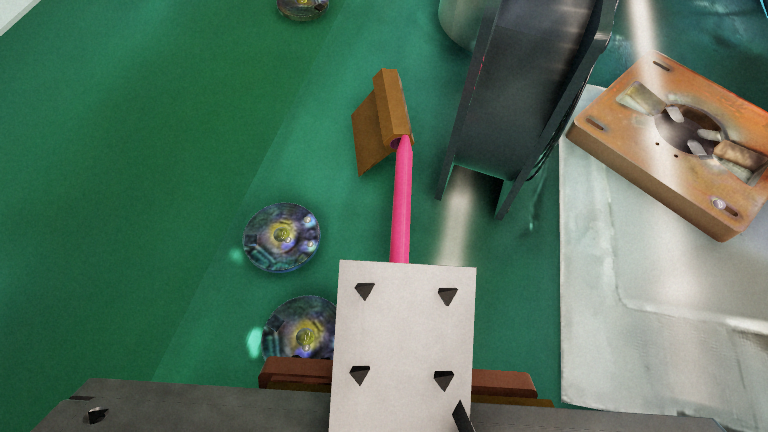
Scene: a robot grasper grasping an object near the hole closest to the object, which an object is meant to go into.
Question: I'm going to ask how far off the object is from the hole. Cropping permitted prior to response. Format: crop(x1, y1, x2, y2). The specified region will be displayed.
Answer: crop(360, 90, 460, 190)
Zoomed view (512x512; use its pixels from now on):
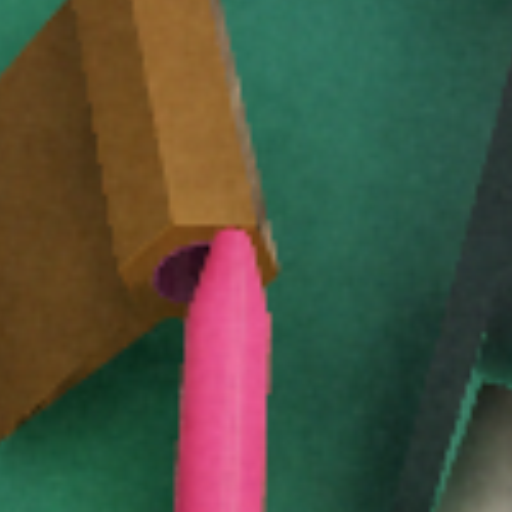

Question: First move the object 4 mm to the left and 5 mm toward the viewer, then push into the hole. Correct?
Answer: Not yet. That move goes the wrong way. Tilt the object's back end 10.2° to the right and 7.3° away from the viewer, pivoting on its leading end. Shift the object 4 mm to the left and 5 mm away from the viewer. Then push it straight in.
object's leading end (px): (231, 243)
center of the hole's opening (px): (199, 274)
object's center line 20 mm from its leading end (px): (224, 388)
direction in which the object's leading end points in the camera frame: [0.07, -0.82, 0.57]
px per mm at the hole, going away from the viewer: 6.0
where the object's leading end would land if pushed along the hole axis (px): (230, 235)
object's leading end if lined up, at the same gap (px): (200, 281)
